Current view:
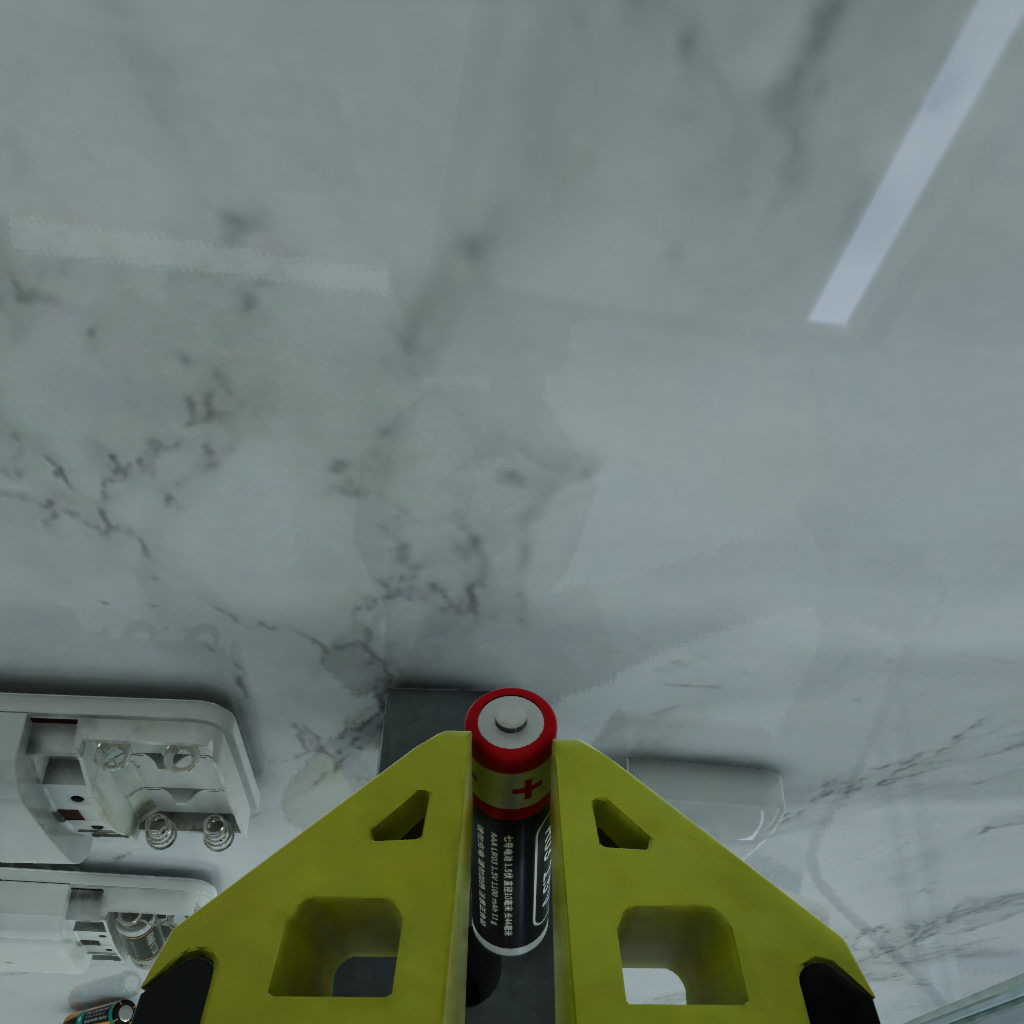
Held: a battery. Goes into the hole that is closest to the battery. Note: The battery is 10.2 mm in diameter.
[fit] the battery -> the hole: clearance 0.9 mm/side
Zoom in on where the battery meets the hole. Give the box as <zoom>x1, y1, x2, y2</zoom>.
<zoom>310, 674, 660, 1024</zoom>
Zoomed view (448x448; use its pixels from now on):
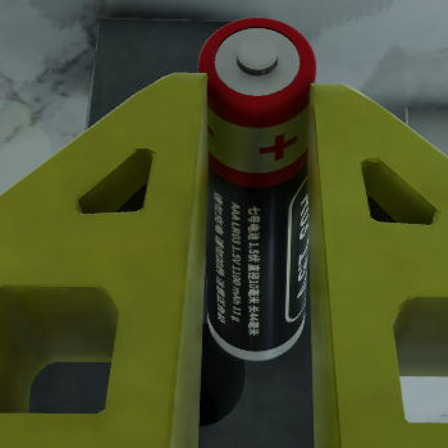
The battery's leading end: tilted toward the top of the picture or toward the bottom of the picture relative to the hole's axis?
Down
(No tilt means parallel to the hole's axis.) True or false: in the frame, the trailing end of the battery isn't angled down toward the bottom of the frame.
True
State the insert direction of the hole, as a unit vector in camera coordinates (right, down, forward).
[-0.15, 0.54, 0.83]
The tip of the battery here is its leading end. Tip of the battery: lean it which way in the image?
Left
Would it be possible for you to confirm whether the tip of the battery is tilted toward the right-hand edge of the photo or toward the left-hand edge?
It is tilted toward the right-hand edge.
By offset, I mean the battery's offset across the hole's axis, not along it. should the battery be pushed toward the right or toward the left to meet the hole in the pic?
toward the left
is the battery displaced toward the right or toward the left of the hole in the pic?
toward the right
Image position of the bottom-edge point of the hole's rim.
(194, 426)
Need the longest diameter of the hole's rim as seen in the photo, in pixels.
105 px
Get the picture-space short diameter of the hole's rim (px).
98 px
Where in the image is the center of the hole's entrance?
(196, 373)
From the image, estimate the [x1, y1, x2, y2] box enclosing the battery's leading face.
[207, 274, 304, 365]
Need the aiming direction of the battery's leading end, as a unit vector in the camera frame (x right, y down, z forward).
[0.00, 0.75, 0.66]
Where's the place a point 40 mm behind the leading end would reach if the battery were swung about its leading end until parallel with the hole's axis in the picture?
(327, 199)
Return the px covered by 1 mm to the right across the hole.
8.2
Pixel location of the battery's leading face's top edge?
(256, 274)
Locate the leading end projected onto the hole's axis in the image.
(226, 315)
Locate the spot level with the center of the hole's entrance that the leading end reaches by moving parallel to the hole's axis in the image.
(221, 376)
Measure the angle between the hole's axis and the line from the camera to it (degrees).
13°
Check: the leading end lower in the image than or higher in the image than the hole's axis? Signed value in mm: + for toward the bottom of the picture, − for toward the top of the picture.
0.2
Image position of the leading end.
(256, 319)
